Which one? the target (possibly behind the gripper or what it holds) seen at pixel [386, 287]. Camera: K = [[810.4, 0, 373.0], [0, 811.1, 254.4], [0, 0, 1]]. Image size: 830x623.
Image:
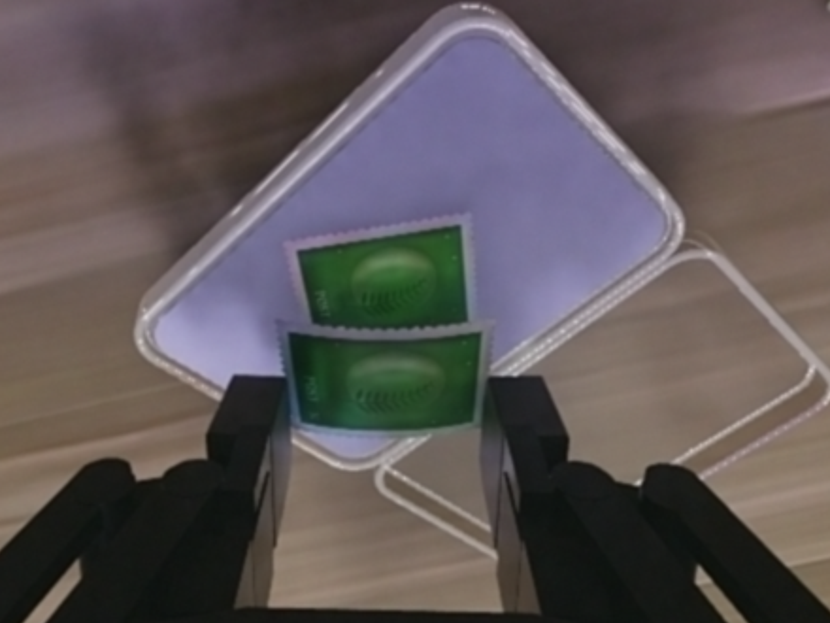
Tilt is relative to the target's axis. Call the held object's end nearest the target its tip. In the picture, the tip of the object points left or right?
right
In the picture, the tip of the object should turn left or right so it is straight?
left
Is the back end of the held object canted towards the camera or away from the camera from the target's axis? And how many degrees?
away, 5 degrees
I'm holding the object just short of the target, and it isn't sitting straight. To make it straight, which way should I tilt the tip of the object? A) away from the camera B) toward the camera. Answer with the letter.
A
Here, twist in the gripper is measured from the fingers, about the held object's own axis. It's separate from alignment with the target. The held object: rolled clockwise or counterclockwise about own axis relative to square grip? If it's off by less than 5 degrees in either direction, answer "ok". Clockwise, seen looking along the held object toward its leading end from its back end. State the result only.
ok
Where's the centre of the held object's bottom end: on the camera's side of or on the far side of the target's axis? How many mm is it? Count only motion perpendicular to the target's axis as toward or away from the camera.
camera's side, 0.3 mm
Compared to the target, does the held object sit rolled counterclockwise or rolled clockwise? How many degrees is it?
clockwise, 5 degrees
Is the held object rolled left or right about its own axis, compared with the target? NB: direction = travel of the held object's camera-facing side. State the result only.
right
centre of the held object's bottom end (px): (386, 375)
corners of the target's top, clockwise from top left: (282, 240), (473, 211), (479, 330), (309, 356)
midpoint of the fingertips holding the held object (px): (385, 418)
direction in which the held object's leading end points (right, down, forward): [0.01, -0.68, 0.74]
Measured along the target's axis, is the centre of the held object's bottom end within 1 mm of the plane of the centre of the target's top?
no
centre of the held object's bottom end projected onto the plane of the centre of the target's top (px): (373, 288)
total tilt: 9 degrees
